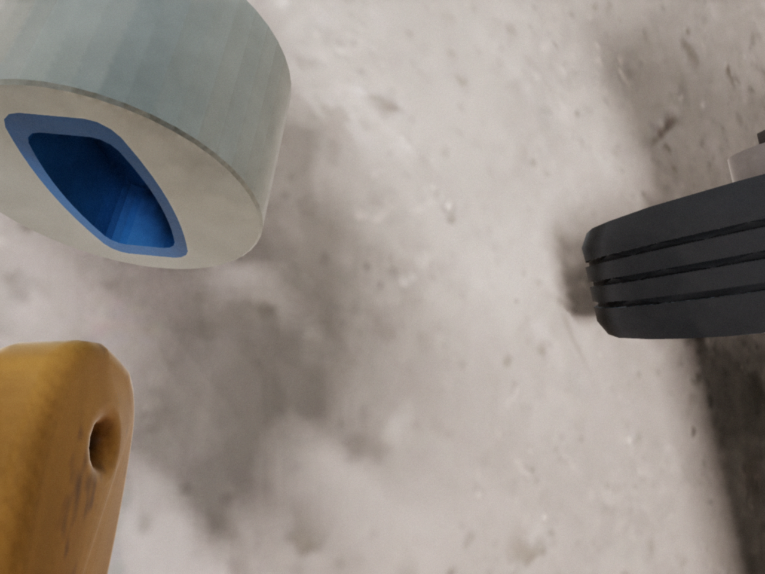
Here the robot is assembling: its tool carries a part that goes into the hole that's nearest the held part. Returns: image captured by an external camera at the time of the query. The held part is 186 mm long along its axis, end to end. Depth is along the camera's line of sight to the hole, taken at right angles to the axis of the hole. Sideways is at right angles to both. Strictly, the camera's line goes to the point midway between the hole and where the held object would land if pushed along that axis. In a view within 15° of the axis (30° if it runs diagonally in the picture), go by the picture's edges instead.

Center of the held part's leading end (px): (77, 355)
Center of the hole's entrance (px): (111, 199)
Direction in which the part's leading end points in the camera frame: [-0.06, -0.85, 0.52]
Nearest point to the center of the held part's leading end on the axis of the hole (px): (55, 350)
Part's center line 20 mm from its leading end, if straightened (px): (39, 466)
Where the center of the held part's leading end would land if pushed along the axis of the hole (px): (129, 206)
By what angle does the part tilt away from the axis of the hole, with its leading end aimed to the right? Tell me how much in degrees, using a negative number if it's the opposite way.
-4
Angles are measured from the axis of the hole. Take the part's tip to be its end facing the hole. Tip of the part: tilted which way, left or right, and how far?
4° to the left
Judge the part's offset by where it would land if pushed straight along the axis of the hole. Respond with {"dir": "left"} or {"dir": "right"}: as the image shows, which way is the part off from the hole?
{"dir": "right"}
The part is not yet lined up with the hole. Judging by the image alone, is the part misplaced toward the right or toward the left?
Toward the right
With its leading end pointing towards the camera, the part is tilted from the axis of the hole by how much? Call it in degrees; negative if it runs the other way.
-9
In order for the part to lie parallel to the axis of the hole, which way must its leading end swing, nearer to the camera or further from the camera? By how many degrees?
Nearer, 9 degrees
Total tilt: 10 degrees
